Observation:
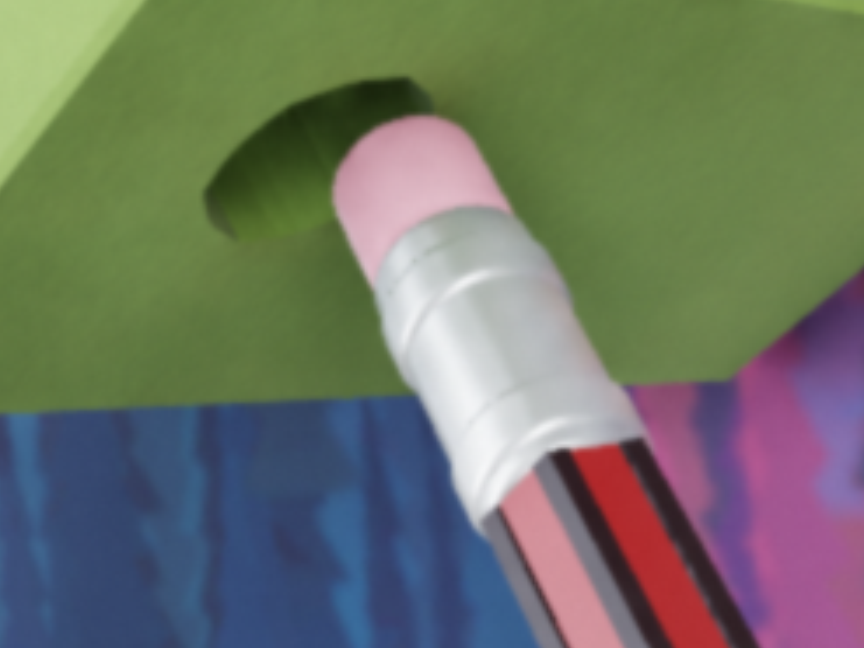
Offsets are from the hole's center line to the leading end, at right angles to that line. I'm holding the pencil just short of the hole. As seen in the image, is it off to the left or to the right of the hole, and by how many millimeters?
To the right, 3 mm

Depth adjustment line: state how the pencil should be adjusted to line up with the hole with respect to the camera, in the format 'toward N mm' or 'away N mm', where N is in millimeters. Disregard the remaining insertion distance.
toward 3 mm

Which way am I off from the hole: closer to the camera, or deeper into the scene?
Deeper into the scene.

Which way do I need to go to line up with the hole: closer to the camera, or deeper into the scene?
Closer to the camera.

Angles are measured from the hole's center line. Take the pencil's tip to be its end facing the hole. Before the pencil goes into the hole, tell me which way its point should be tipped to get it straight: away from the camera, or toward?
Toward

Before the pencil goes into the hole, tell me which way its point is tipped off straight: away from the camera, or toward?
Away
